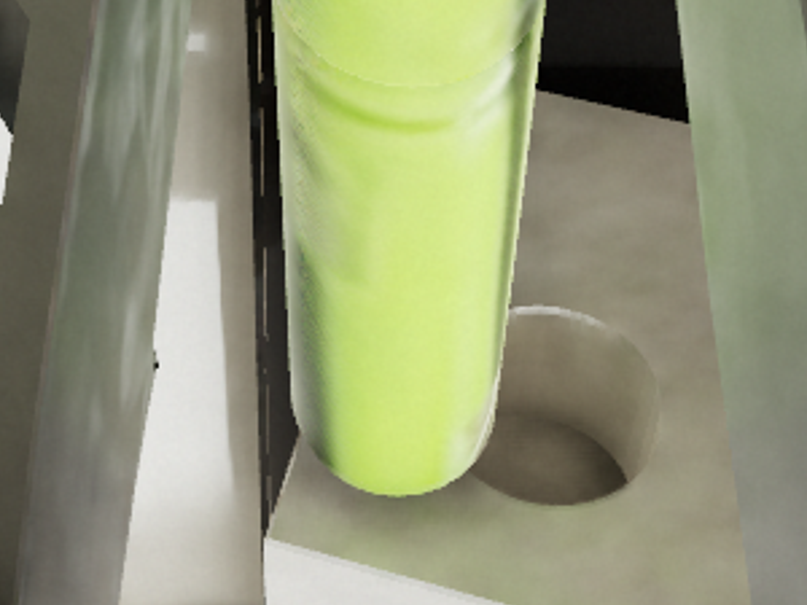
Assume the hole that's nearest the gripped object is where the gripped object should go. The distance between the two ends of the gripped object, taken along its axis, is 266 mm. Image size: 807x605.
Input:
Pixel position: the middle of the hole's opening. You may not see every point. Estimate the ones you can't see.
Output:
(546, 403)
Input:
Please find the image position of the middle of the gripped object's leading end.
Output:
(395, 409)
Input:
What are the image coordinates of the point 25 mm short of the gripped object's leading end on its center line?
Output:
(400, 284)
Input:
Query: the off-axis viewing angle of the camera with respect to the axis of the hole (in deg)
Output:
29
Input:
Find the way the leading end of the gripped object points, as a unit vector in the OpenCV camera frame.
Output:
[0.10, 0.53, 0.84]
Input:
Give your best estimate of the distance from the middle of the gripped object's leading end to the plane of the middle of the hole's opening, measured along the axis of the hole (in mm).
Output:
3.2
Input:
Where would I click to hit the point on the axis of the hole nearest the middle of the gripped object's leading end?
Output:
(549, 387)
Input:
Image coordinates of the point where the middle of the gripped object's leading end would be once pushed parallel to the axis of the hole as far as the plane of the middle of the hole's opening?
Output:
(394, 425)
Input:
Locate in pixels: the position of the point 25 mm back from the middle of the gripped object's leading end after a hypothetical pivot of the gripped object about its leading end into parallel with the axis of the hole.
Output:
(403, 272)
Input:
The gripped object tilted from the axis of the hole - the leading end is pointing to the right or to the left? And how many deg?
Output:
0°
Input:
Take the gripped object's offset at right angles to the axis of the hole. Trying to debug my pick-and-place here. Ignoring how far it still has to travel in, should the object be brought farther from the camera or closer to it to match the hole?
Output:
Farther
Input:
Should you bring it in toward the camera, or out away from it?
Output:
Out away from it
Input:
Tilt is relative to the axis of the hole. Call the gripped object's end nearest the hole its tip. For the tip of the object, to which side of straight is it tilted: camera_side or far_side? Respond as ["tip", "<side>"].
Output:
["tip", "far_side"]
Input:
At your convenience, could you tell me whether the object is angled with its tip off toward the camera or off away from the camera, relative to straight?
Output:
Away
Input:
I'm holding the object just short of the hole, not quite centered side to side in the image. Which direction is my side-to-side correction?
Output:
Rightward.
